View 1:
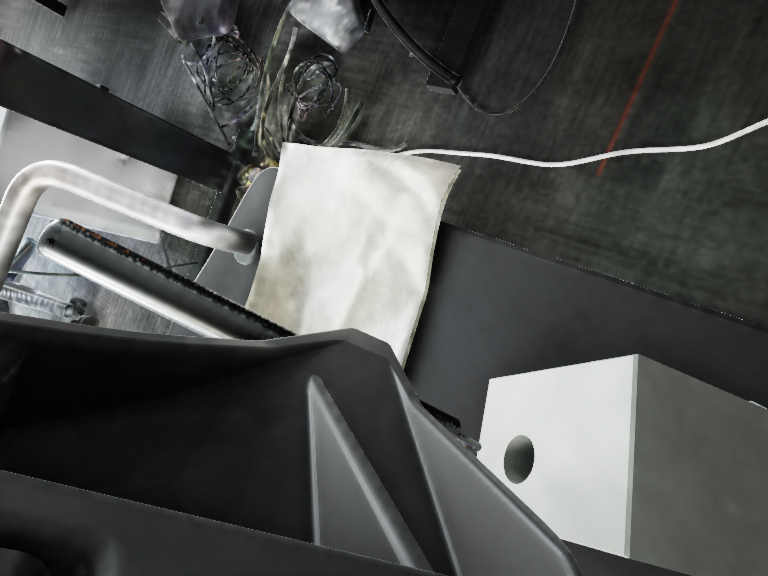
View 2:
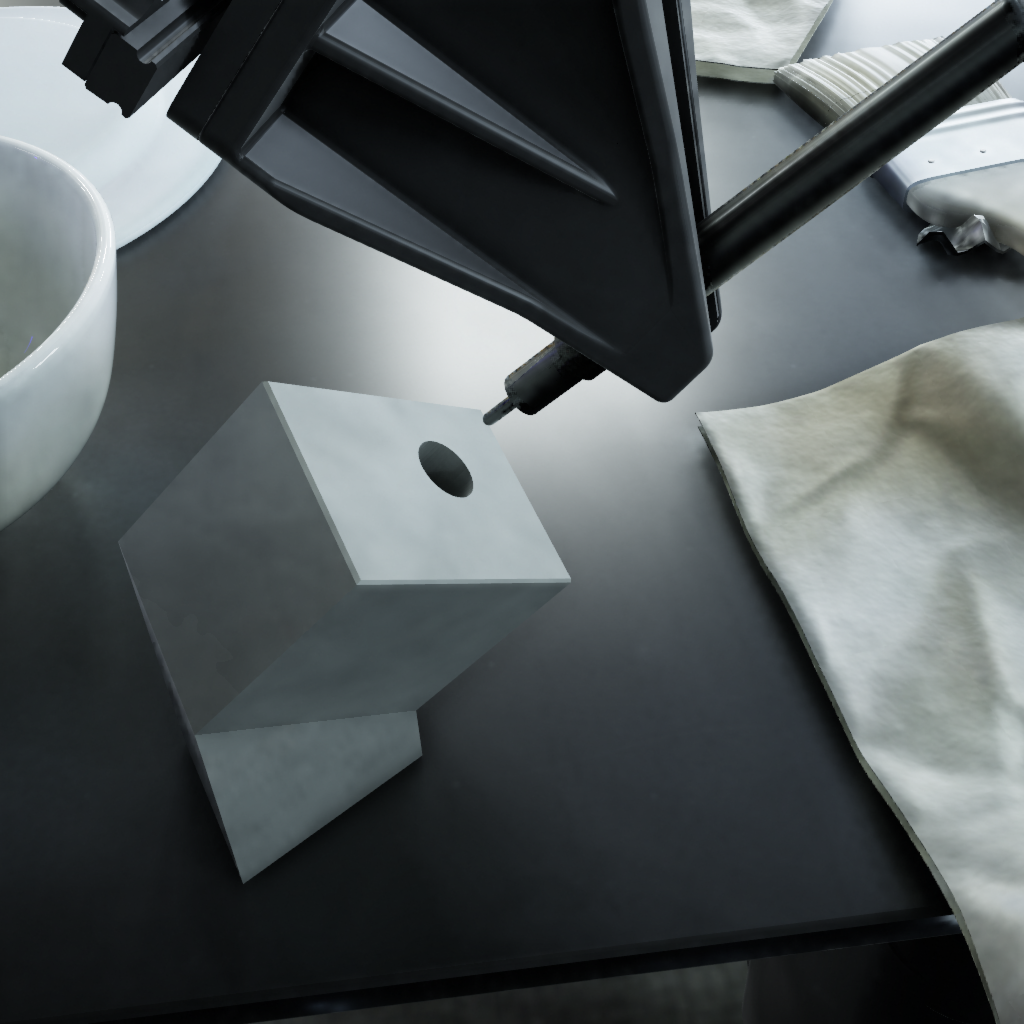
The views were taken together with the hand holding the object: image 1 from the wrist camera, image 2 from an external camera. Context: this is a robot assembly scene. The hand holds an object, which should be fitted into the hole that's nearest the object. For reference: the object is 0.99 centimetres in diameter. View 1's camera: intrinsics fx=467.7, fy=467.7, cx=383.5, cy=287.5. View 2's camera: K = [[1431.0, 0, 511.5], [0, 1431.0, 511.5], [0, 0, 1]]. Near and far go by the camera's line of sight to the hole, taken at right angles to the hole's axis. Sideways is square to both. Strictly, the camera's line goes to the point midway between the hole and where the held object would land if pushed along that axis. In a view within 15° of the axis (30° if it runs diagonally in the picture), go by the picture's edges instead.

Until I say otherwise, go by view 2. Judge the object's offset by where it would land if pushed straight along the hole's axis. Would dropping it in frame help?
Yes

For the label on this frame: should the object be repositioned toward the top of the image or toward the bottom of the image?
Bottom

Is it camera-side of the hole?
Yes.

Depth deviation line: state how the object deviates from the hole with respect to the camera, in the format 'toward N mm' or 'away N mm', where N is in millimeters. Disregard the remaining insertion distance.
toward 0.9 mm

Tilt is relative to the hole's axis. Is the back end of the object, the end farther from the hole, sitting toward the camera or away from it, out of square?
Toward the camera

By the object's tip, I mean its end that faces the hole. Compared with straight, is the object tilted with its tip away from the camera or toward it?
It's tilted with its tip away from the camera.

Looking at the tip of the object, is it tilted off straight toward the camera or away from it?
Away

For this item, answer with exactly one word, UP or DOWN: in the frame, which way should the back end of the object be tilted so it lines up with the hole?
UP

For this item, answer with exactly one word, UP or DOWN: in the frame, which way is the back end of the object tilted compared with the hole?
DOWN

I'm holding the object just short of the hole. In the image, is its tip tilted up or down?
Up
